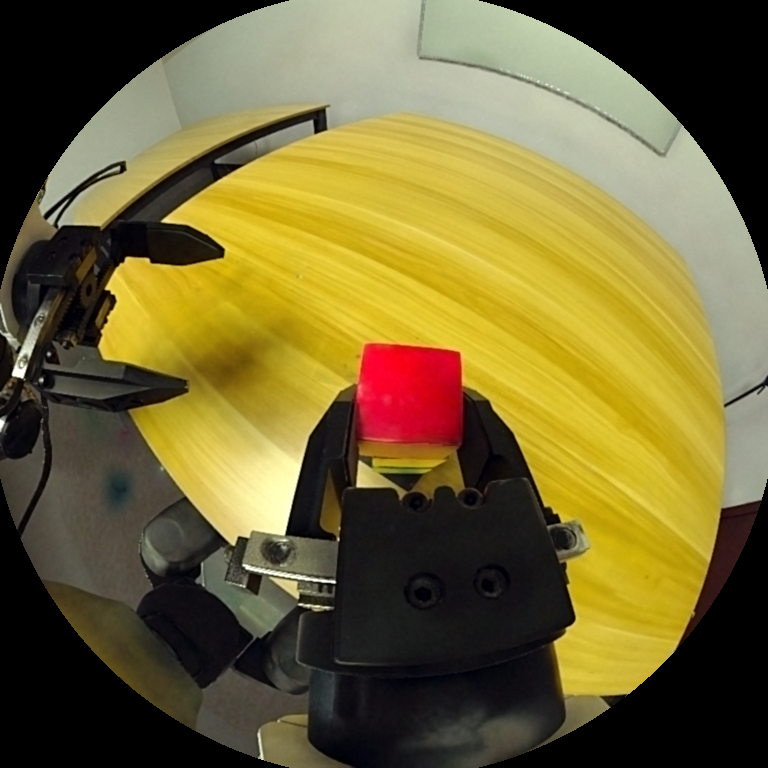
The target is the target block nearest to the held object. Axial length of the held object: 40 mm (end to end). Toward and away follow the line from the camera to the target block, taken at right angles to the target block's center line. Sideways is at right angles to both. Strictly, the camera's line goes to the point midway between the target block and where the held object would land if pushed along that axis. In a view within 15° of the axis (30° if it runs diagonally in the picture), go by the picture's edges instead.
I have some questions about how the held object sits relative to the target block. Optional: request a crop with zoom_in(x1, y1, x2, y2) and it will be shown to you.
zoom_in(290, 360, 460, 530)
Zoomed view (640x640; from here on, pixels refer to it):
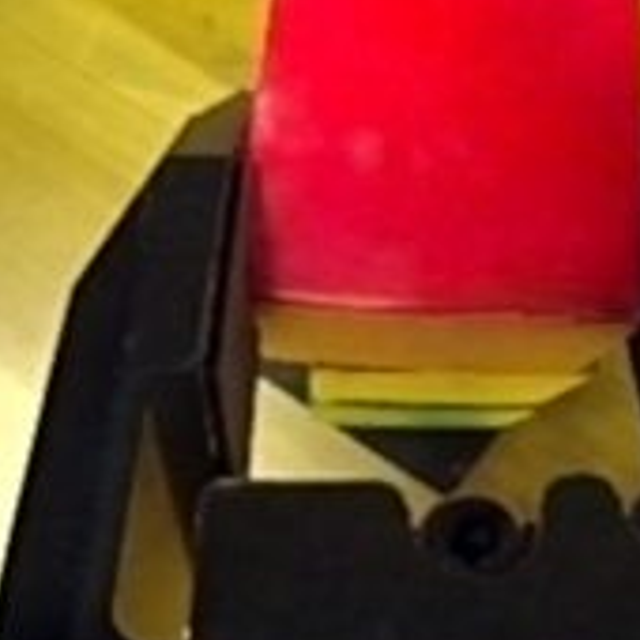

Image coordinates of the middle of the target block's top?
[458, 235]

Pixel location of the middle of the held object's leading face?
[425, 225]

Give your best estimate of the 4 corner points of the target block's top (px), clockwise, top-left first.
[318, 98], [589, 107], [603, 376], [309, 375]

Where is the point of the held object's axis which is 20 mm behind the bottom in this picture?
[440, 180]

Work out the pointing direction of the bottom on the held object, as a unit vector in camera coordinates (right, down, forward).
[-0.02, 0.38, 0.92]

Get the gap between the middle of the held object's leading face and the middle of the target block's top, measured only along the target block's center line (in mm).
1.8

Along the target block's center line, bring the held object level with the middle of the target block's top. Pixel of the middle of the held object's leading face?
[424, 229]

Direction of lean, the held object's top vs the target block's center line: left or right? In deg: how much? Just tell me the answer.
1 deg left

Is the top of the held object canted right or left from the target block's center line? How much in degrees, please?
1 deg left

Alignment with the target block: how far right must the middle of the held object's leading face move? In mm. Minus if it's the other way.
+4.6

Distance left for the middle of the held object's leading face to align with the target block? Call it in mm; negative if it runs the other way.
-4.6

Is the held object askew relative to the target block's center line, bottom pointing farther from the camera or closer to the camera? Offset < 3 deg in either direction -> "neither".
neither

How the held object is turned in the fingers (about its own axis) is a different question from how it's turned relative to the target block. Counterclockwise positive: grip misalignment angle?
-5°

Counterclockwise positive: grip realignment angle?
+5°

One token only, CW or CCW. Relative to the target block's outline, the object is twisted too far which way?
CW

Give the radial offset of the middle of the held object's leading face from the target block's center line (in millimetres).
4.7
